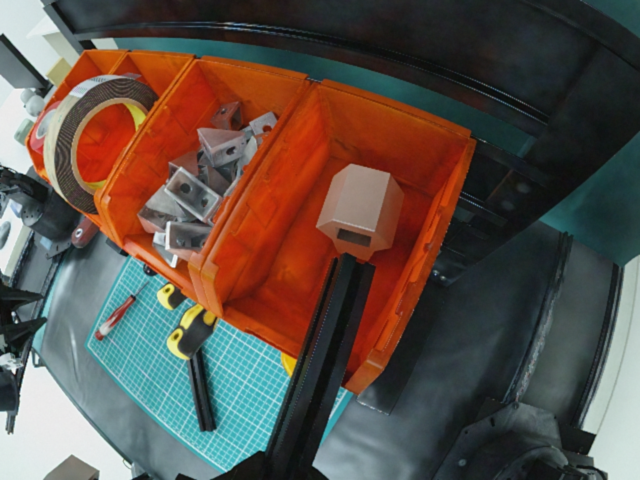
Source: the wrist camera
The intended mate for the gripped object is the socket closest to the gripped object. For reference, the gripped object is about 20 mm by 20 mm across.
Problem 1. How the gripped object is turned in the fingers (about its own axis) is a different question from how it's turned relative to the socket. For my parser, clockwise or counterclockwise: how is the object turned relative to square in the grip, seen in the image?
clockwise

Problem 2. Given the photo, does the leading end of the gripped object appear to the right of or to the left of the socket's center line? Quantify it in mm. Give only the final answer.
4 mm right

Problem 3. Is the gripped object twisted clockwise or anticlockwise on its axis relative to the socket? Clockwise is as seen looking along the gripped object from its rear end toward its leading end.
clockwise

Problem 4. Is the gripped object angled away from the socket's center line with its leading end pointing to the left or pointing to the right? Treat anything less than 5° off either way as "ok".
ok

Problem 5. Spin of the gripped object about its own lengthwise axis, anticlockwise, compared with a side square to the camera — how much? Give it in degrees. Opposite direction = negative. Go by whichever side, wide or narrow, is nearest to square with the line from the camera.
-23

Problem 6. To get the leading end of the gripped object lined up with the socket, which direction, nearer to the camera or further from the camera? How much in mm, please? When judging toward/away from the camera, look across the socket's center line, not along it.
3 mm further

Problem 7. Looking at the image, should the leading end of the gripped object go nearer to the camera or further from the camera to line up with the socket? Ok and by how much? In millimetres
3 mm further

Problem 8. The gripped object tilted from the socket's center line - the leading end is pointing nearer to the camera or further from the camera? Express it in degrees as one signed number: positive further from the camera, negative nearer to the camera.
6

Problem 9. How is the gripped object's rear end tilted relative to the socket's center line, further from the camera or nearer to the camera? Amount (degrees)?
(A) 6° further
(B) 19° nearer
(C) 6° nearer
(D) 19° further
C

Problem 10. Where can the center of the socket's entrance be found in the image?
[353, 237]

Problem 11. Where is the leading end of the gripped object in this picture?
[353, 262]

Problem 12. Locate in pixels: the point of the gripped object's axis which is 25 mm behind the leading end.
[340, 304]

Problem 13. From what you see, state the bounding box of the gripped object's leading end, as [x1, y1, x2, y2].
[330, 251, 377, 272]

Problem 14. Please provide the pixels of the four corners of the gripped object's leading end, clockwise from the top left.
[330, 259], [345, 251], [377, 266], [359, 272]

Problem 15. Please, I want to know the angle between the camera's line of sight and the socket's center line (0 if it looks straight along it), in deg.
72

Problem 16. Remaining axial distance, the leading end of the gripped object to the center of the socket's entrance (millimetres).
15 mm

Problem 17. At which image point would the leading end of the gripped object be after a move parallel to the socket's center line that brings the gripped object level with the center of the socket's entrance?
[360, 238]

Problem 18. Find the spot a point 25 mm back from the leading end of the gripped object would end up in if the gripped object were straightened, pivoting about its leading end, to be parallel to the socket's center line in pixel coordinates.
[339, 305]
